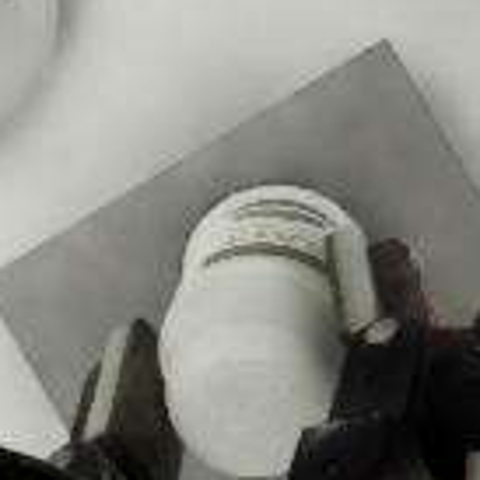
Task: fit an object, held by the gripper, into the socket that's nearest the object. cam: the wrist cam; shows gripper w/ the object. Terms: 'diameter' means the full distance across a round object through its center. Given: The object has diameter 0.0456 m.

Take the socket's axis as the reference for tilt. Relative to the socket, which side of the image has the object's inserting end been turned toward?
Right
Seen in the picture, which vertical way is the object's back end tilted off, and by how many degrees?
Down, 19°
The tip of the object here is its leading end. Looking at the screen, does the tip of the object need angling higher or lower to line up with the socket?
Lower
